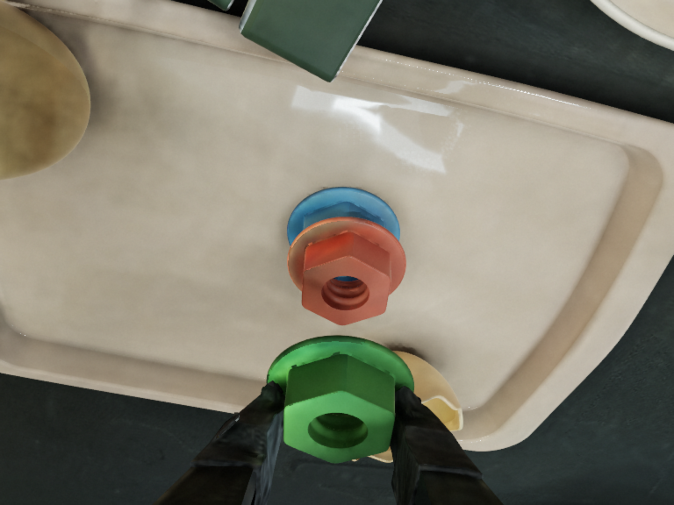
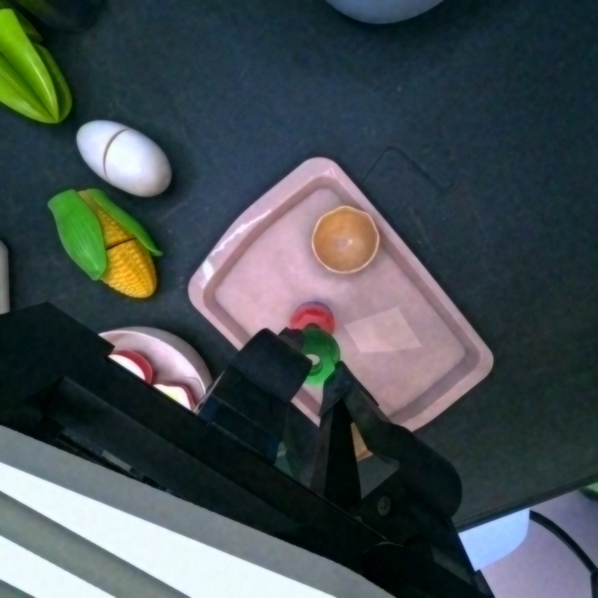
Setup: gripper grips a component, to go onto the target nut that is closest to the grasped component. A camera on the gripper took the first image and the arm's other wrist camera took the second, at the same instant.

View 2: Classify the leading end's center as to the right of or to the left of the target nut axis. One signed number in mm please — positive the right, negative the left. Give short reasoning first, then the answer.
Leading end at (310, 354), target nut at (312, 331)
Gap along the axis ≈ 32.3 mm
Pushed straight on, it lands at (311, 333)
Its miss has a component of 1.5 px to the left
Scale that way ≈ 1.39 px/mm
Offset = 1.5 / 1.39 = 1.1 mm
Final answer: -1.1
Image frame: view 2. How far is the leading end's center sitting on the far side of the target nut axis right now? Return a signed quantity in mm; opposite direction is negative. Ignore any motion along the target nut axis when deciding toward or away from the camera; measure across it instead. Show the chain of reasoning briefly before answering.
View 2: leading end at (310, 354), target nut at (312, 331)
View 1: leading end at (340, 383), target nut at (345, 294)
Let g be the gap along the axis, d the offset away from view 2's camera, and s the offset to the right in view 2
s ≈ -1.1 mm
In view 2 it looks 13.5 mm out along the axis: 0.36 g + 0.93 d + 0.01 s = 13.5
In view 1 it looks 20.9 mm out along the axis: 0.7 g - 0.58 d + 0.43 s = 20.9
Solving: g = 32.2 mm, d = 2.1 mm
Final answer: +2.1
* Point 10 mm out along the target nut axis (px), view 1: (344, 320)
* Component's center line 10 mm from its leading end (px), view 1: (338, 418)
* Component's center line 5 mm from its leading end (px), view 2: (310, 358)
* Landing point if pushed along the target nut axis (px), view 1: (344, 288)
